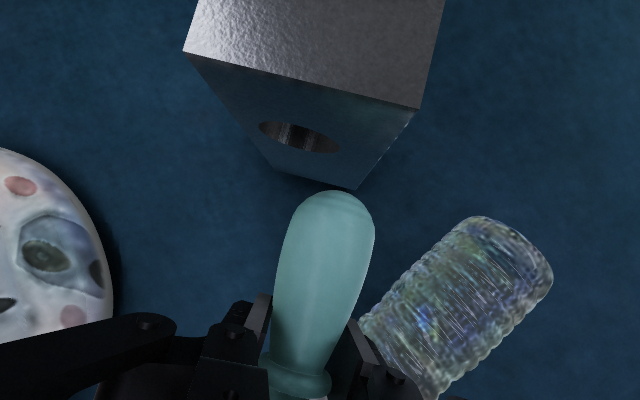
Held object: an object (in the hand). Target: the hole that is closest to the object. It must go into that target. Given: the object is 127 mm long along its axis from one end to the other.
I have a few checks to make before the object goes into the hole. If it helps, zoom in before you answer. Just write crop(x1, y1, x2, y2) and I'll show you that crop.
crop(100, 40, 460, 400)
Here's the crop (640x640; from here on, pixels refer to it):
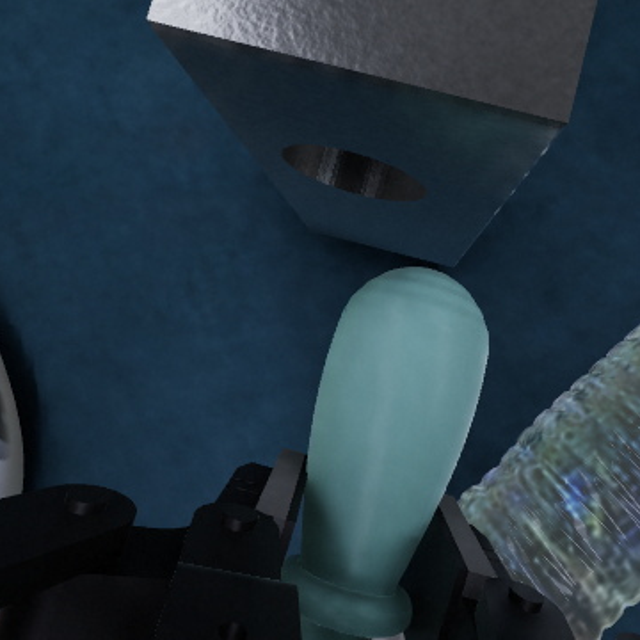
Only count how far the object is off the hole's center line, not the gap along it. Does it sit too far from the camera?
No.
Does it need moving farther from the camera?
Yes.
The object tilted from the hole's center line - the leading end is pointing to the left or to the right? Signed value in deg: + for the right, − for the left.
1.2
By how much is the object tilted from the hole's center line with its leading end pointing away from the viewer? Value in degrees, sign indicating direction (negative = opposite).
8.5
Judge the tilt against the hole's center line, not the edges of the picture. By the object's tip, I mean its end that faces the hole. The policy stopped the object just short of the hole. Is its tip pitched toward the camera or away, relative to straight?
Its tip is pitched away from the camera.
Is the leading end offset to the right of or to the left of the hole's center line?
right
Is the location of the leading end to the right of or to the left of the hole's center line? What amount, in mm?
right, 22 mm
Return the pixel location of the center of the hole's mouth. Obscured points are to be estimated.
[354, 175]
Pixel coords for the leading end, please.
[431, 271]
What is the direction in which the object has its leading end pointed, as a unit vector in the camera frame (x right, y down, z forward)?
[0.26, -0.93, 0.24]
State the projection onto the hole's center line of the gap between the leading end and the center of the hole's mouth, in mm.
17 mm
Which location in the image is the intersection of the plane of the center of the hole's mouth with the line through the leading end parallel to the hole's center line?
[450, 198]
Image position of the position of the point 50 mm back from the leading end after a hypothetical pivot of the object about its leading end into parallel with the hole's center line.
[372, 499]
